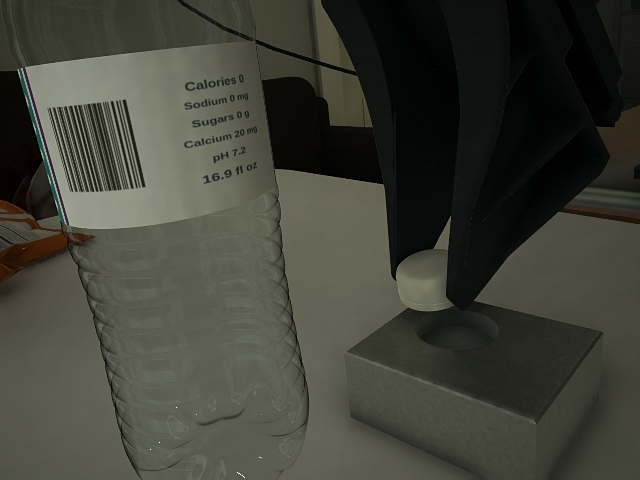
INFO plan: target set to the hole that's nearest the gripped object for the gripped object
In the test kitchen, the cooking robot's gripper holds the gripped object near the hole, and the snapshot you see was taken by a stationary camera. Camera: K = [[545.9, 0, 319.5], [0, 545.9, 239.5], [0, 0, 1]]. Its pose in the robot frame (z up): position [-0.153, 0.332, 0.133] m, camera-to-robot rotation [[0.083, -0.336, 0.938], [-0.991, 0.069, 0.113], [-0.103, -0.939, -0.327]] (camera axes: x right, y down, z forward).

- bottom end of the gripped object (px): [434, 290]
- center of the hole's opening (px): [455, 328]
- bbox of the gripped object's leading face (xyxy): [399, 271, 469, 311]
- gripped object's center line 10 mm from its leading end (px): [430, 269]
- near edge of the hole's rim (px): [457, 349]
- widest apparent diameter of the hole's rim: 84 px
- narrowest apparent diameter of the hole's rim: 40 px
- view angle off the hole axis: 61 degrees
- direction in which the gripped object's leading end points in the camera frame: [0.25, 0.87, 0.43]
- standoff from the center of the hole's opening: 7 mm
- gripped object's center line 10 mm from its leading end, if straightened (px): [433, 268]
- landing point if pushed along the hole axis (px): [434, 305]
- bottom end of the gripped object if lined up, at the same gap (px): [455, 311]

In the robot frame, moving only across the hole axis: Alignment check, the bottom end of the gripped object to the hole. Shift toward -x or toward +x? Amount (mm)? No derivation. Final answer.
20 mm -x

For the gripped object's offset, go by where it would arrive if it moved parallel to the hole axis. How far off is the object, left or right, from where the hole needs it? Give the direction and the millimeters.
8 mm left

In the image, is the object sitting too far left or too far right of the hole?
Left

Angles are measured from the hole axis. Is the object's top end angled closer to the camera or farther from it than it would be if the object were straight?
It's angled closer to the camera.

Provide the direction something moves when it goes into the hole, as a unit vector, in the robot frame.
[0.00, 0.00, -1.00]

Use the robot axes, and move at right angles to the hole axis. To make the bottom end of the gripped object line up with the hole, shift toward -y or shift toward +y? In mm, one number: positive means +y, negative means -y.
-6

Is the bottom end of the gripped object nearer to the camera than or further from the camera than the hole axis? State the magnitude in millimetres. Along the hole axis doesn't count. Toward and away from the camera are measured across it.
19 mm further

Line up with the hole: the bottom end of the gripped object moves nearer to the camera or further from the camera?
nearer

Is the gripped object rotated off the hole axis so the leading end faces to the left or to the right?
right

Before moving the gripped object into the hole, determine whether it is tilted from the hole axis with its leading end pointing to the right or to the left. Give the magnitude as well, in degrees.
7 degrees right
